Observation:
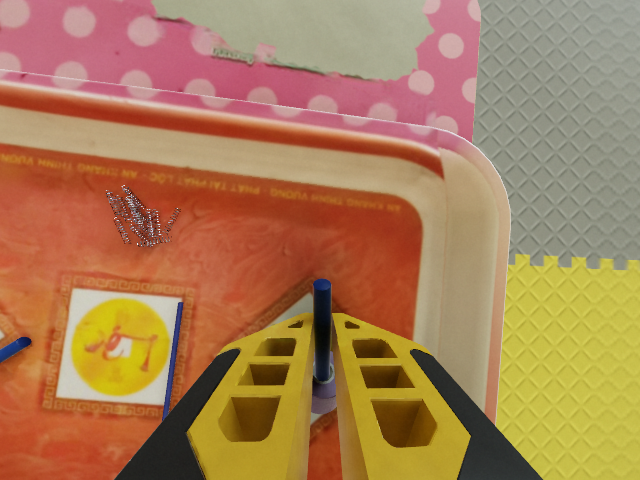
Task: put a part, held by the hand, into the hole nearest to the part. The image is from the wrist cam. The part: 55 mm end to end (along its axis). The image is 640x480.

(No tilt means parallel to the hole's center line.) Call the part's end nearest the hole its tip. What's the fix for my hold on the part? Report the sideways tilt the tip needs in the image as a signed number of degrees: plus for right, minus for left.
-7.4°
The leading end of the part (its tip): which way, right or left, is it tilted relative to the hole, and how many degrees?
Right, 7.4°
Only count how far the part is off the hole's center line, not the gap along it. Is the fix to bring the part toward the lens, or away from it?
Away from the lens, 2 mm.
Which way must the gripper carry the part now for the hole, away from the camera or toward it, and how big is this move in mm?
Away from the camera, 2 mm.
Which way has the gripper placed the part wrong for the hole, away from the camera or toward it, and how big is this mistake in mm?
Toward the camera, 2 mm.
